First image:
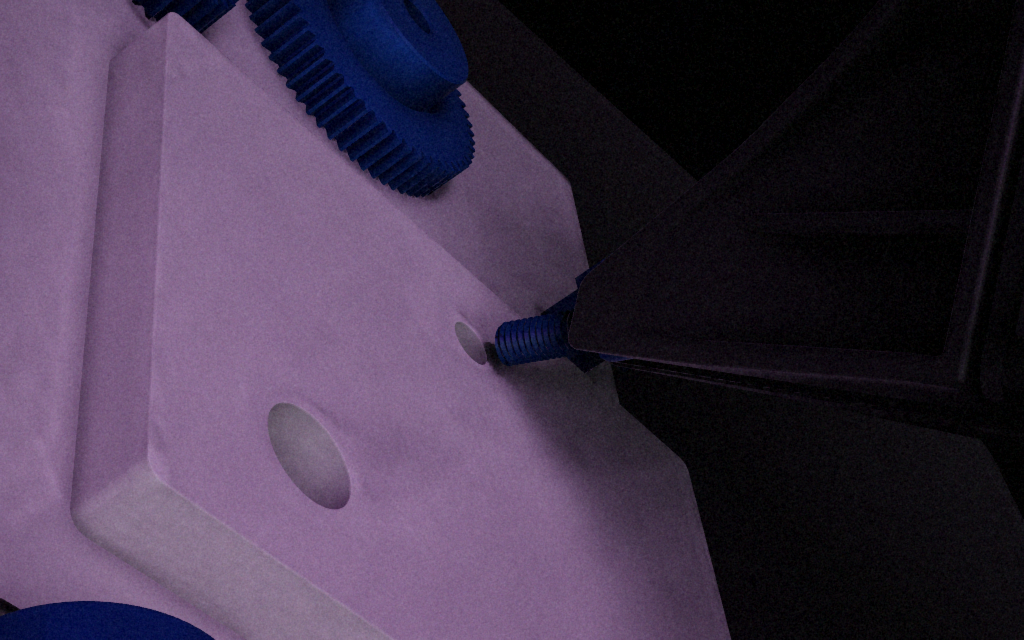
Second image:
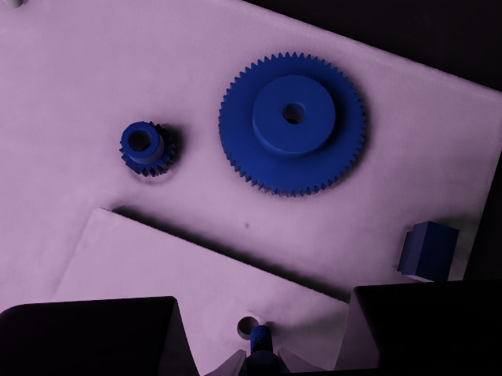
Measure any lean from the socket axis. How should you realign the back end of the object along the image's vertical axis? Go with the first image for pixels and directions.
Tilt it up
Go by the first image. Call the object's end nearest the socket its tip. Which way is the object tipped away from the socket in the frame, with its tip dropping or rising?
rising
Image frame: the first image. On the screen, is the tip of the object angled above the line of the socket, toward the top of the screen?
Yes
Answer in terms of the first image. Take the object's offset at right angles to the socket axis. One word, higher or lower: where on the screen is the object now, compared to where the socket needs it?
lower
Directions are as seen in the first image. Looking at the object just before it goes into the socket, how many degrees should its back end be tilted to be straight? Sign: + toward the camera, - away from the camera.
-12.0°
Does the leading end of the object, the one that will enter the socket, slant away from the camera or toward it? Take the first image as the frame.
away
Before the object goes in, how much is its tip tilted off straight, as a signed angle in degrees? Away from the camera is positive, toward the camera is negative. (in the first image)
+12.0°
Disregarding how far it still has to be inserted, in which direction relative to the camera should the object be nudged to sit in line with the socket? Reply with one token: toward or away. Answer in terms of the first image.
toward
